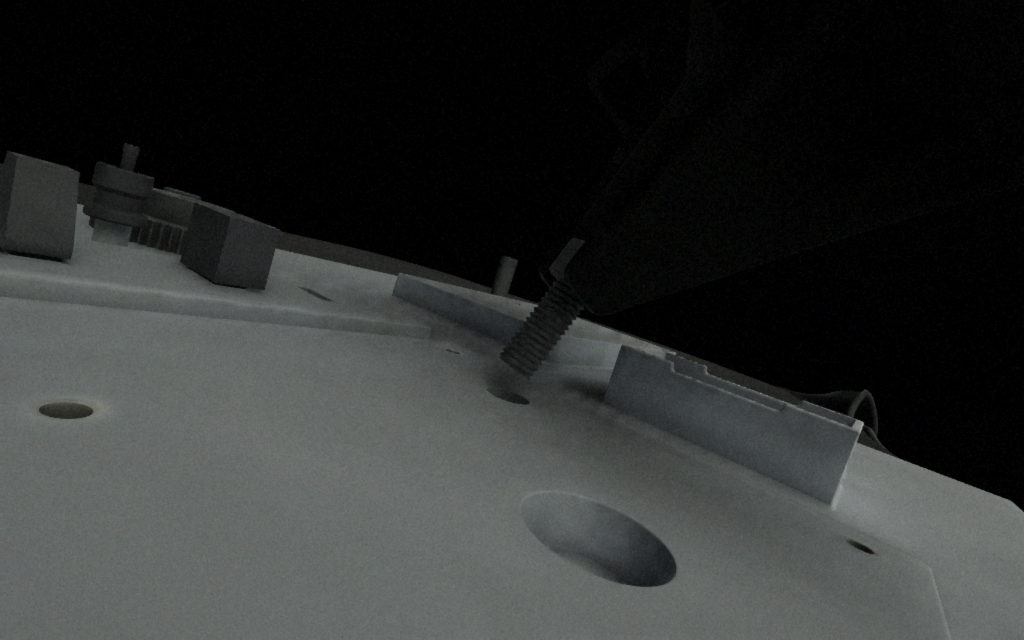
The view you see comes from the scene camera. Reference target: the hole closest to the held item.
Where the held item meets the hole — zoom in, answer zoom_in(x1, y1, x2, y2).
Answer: zoom_in(410, 240, 620, 450)
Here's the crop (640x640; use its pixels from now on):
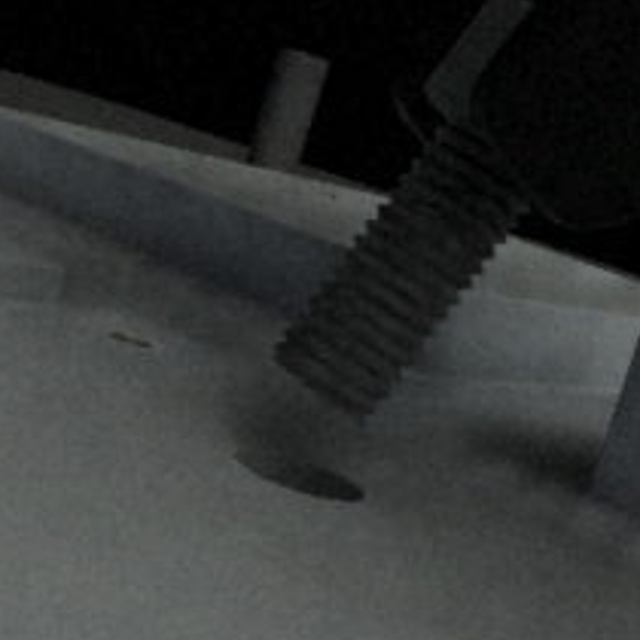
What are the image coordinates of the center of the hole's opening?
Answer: (299, 473)
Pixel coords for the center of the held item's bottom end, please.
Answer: (317, 389)
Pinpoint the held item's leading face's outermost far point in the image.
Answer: (316, 384)
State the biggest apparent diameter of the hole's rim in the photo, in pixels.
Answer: 134 px
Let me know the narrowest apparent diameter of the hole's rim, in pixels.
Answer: 32 px
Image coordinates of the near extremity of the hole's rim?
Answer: (294, 489)
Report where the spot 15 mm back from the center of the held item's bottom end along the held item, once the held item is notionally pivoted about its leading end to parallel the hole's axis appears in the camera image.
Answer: (385, 172)
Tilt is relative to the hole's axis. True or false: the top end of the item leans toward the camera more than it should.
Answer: False
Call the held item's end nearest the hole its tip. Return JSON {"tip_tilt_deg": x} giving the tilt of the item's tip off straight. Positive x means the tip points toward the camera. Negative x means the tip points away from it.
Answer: {"tip_tilt_deg": 6.8}
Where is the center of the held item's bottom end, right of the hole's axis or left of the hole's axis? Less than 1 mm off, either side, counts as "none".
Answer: none
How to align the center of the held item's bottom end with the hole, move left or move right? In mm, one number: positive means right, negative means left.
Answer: 0.5
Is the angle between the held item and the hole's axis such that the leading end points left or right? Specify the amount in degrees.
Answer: Left, 19.5 deg
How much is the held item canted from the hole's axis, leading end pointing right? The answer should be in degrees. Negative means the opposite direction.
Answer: -19.5
